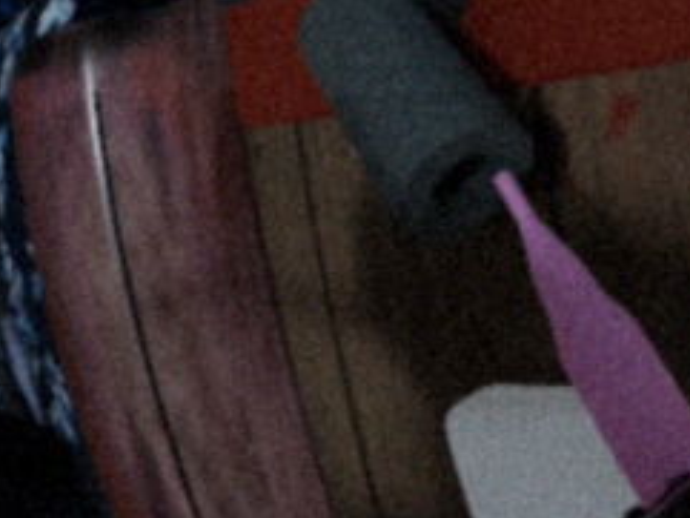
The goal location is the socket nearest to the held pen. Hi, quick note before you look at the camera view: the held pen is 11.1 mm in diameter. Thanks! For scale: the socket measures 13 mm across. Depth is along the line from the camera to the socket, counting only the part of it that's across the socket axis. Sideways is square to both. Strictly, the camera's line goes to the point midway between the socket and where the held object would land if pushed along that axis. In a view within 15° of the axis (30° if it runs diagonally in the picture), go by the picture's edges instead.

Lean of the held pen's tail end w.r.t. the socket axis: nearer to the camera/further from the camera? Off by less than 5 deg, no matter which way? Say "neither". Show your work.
If it were straight, the held pen would be seen about 57° from end-on
It's seen about 57° from end-on
Its tail end leans 57 - 57 = 0°
Final answer: neither

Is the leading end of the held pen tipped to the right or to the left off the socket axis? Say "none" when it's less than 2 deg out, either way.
right

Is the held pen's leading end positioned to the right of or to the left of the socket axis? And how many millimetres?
right, 5.0 mm
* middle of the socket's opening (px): (467, 184)
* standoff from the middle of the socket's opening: 4.3 mm
